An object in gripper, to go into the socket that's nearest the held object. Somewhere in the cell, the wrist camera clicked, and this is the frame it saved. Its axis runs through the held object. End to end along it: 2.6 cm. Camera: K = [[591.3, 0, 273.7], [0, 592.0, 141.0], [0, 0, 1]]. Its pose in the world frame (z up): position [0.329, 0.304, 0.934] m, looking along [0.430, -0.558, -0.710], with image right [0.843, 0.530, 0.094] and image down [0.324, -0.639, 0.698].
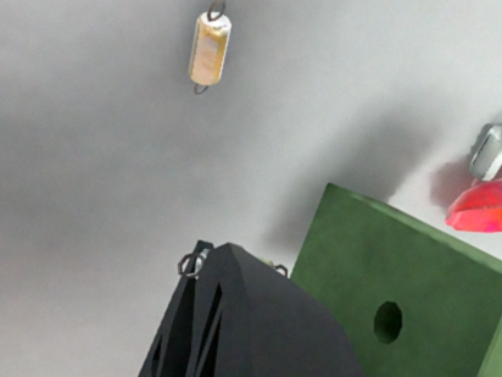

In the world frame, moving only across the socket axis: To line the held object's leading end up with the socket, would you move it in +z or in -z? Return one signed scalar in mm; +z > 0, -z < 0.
6.7

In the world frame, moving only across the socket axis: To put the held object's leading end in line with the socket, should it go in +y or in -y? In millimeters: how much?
+y, 2.6 mm

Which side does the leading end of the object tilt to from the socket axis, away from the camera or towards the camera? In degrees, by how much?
away, 5°

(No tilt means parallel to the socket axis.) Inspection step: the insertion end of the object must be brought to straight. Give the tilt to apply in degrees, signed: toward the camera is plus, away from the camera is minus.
5°

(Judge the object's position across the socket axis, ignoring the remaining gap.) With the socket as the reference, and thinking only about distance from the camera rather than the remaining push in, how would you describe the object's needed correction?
Closer to the camera

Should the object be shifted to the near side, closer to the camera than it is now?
Yes

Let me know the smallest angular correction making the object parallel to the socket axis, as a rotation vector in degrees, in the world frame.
[0, -8, 0]

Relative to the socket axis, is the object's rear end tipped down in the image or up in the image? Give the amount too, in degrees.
down, 6°

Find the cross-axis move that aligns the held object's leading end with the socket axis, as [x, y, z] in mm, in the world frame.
[0.0, 2.6, 6.7]

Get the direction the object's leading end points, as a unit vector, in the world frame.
[0.99, 0.00, -0.14]

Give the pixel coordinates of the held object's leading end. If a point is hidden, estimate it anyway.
(287, 278)

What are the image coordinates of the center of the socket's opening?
(387, 322)

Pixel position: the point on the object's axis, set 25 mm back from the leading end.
(184, 264)

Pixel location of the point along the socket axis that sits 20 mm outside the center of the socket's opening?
(315, 304)

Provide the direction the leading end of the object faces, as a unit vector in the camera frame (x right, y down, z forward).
[0.82, 0.23, 0.53]

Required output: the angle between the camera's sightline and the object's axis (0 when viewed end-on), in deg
54°

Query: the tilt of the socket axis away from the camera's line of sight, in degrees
49°

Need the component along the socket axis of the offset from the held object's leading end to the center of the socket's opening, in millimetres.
24.6 mm

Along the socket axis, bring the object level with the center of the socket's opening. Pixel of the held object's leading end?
(374, 301)

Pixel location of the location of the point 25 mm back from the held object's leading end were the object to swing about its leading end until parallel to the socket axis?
(183, 250)
